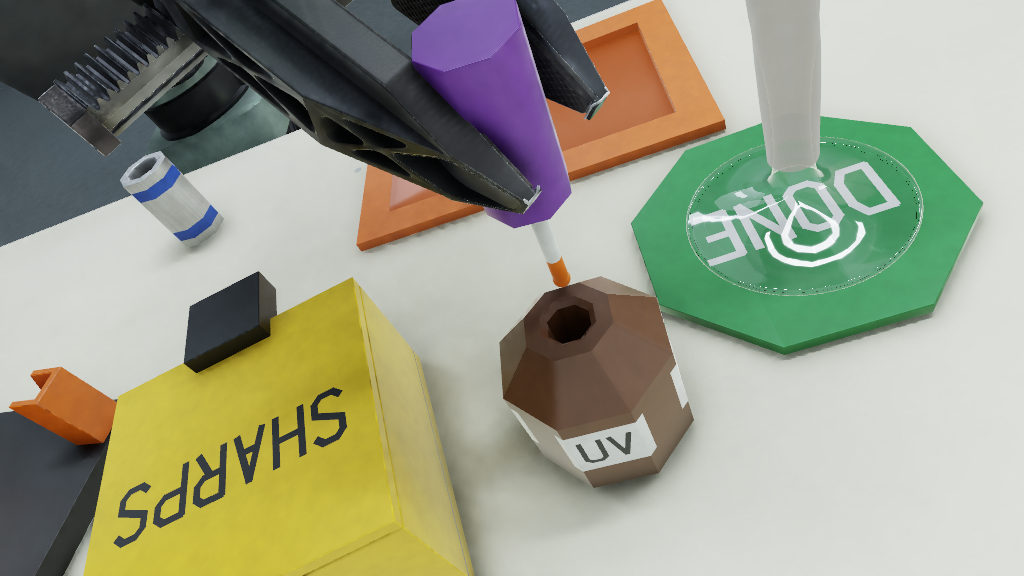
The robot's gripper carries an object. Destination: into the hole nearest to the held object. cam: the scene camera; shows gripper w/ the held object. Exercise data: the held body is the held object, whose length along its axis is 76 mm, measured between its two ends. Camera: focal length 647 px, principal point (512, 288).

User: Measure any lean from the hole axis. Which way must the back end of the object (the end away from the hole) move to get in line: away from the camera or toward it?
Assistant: Away from the camera
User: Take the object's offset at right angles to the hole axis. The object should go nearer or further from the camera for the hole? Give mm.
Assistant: Nearer, 9.9 mm.
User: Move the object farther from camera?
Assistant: No
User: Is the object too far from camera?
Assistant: Yes
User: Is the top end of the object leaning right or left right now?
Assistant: Right
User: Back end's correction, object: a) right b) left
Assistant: b
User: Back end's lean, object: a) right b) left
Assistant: a
